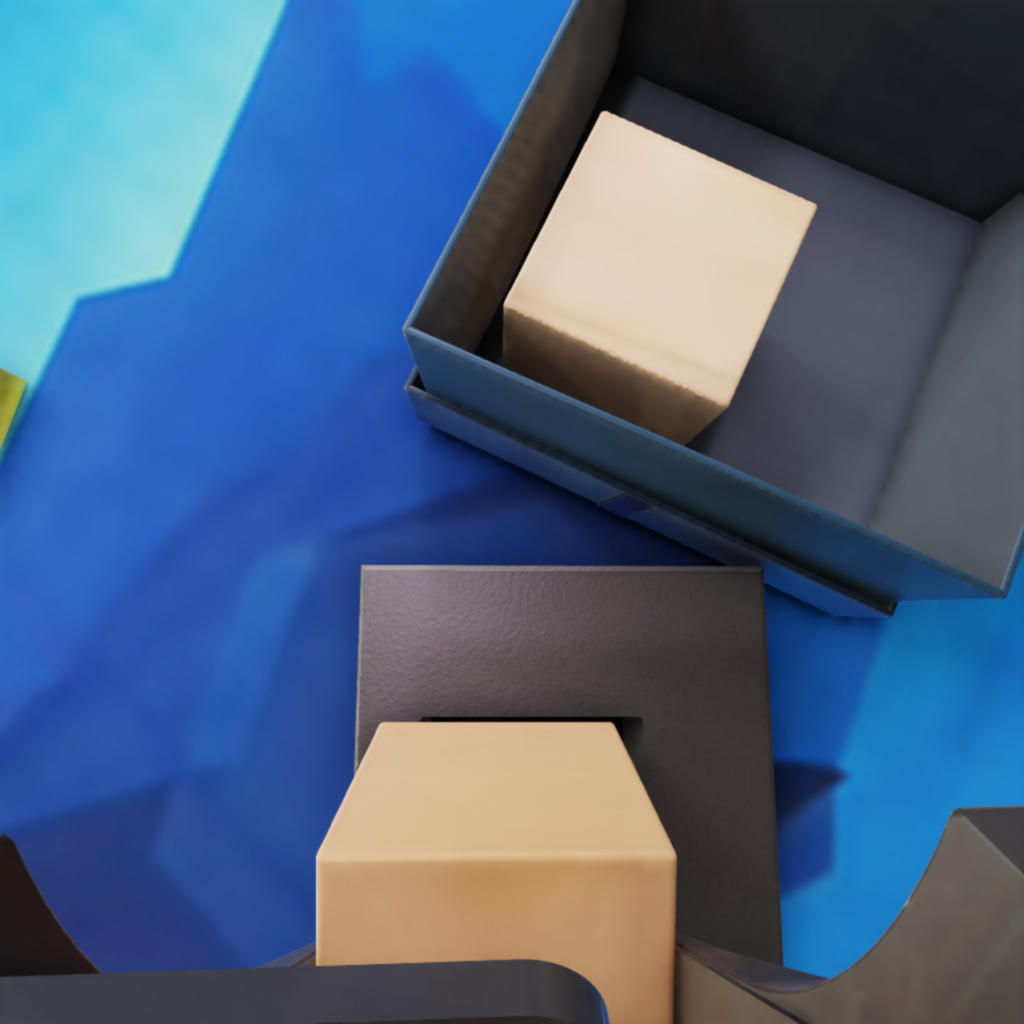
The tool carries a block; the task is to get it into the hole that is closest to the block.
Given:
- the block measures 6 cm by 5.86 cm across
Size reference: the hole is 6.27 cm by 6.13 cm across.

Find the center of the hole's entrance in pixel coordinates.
[531, 837]
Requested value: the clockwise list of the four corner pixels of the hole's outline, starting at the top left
[419, 716], [642, 716], [648, 963], [414, 965]
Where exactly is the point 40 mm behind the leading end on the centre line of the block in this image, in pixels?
[496, 947]
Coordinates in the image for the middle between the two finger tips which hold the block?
[489, 944]
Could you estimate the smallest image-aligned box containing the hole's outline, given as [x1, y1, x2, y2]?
[414, 716, 648, 965]
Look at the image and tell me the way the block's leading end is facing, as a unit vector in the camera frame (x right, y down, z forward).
[-0.02, -0.05, 1.00]
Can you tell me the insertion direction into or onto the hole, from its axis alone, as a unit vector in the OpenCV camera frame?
[-0.02, 0.14, 0.99]
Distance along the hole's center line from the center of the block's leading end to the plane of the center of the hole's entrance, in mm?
11.0 mm
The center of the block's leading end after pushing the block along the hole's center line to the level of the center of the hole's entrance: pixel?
[496, 823]
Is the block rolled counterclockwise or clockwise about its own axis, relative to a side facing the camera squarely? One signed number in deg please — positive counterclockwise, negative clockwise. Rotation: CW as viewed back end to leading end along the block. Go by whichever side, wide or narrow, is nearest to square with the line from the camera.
0
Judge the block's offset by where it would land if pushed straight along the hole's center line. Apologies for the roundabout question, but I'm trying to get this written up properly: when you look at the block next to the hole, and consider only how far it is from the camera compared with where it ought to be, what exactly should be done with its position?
Move it farther from the camera
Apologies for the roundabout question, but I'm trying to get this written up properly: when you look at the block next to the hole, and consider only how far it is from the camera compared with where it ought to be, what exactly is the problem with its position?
It's too close to the camera
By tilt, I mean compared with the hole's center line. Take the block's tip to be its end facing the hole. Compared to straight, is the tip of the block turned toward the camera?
Yes
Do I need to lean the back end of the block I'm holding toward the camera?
Yes.
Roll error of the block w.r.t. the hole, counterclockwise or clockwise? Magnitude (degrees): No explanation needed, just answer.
0°
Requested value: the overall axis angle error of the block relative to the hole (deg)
11°
